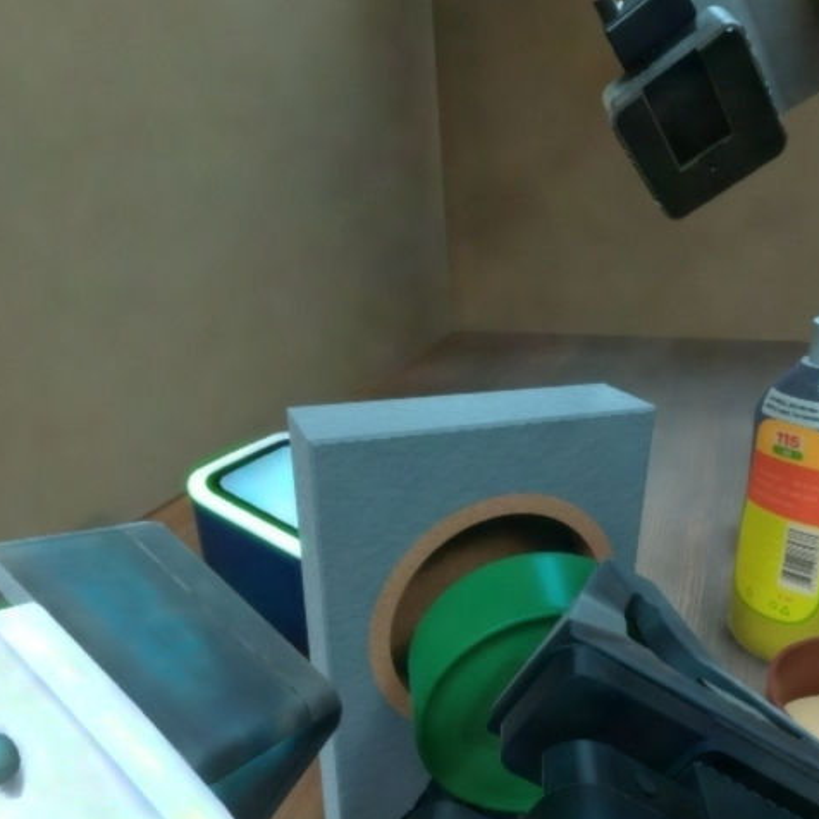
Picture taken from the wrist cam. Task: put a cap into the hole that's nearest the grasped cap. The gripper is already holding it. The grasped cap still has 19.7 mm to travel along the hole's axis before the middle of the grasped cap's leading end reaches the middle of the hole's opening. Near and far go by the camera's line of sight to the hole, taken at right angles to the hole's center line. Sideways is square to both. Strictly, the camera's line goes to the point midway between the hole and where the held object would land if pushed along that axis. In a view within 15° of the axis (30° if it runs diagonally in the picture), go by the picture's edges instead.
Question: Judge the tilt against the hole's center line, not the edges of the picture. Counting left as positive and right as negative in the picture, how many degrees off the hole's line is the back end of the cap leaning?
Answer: 15°
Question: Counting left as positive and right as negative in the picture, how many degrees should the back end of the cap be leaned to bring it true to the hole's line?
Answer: -15°
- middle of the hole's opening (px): (502, 619)
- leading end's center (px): (532, 657)
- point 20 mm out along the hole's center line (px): (533, 657)
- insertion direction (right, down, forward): [-0.44, -0.39, 0.81]
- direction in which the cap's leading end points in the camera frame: [-0.17, -0.48, 0.86]
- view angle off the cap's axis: 41°
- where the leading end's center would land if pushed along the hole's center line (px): (502, 620)
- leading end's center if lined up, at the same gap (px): (532, 656)
